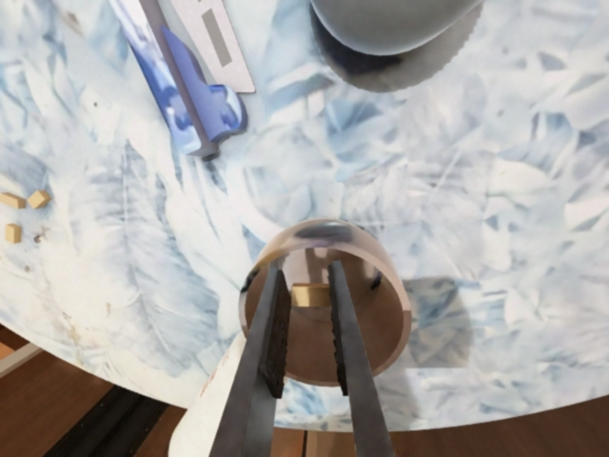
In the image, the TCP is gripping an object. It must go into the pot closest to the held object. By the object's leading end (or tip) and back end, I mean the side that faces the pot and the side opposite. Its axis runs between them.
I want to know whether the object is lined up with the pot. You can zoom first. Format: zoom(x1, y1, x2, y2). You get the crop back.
zoom(110, 97, 470, 457)
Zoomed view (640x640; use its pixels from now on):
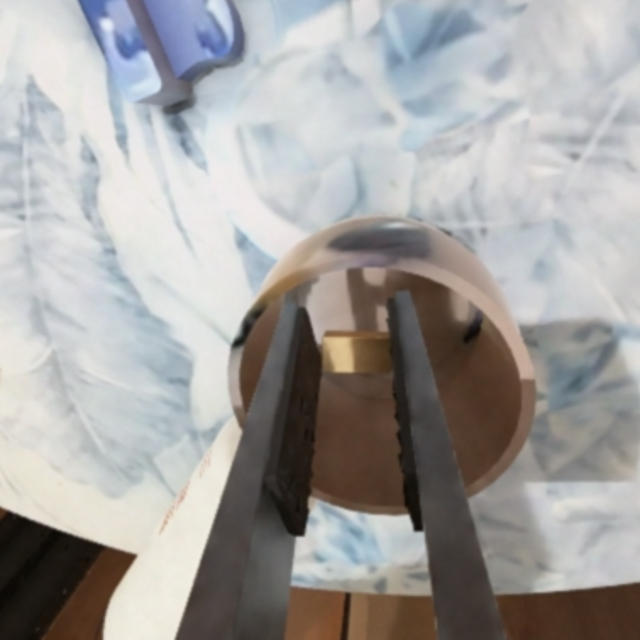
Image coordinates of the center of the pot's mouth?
[373, 398]
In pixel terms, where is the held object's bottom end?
[358, 347]
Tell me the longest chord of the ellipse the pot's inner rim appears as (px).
285 px
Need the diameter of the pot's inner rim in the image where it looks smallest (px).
236 px
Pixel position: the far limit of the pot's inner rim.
[360, 504]
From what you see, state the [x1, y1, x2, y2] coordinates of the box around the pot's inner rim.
[239, 268, 521, 506]
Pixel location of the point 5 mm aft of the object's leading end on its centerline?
[356, 354]
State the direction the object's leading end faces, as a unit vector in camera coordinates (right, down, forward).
[0.10, -0.08, 0.99]
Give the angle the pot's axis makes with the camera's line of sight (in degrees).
39.8 degrees
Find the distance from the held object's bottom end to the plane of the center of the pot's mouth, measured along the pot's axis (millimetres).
4.2 mm
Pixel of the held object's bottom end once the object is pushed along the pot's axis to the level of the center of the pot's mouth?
[359, 339]
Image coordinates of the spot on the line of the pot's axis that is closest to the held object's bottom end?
[373, 408]
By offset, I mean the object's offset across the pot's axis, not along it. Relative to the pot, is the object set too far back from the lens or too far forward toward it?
Too far forward toward the lens, 20.7 mm.
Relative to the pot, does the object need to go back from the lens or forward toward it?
Back from the lens, 20.7 mm.
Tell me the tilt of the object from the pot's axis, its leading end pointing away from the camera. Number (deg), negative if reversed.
+11.4
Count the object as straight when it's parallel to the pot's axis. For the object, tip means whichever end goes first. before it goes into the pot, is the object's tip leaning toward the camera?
no
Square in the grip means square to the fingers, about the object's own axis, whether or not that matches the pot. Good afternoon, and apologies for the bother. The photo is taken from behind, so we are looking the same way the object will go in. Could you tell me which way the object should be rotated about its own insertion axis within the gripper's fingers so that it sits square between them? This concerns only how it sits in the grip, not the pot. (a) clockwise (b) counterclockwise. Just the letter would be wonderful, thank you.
b
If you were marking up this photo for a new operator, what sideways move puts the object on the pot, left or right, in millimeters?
Right, 6.6 mm
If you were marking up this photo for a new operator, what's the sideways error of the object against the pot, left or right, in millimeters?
Left, 6.6 mm
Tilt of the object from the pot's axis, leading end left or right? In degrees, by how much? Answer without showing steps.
left, 0.6 degrees
